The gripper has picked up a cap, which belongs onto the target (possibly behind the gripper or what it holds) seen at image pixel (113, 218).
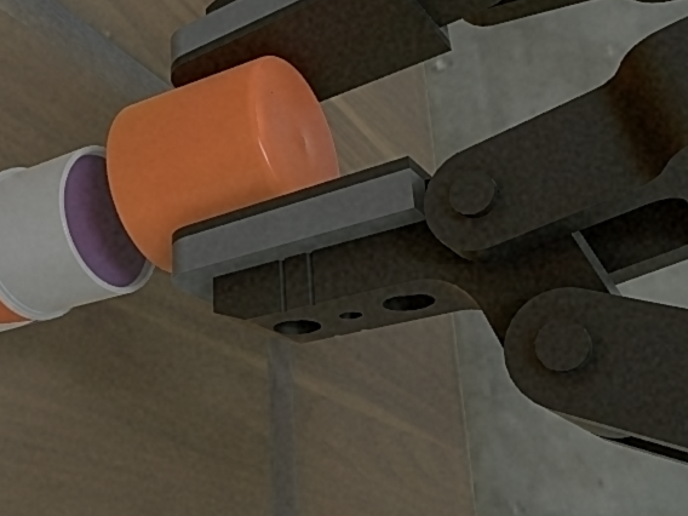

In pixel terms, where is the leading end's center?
(160, 188)
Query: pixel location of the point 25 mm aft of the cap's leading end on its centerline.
(303, 141)
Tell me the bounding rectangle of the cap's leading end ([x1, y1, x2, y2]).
[105, 104, 208, 273]
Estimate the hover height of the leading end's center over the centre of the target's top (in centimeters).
1.14 cm
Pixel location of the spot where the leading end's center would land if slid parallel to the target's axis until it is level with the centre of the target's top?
(104, 206)
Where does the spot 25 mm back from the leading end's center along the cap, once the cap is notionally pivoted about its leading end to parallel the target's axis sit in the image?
(301, 143)
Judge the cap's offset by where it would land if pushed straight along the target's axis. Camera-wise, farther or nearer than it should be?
Nearer
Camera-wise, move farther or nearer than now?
Farther
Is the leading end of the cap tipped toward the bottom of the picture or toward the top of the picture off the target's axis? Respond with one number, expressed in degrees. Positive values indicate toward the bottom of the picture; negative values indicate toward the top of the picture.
0
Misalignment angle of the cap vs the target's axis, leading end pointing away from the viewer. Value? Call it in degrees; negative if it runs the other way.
-2
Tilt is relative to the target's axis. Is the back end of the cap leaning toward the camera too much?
No
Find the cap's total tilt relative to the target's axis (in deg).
2 deg
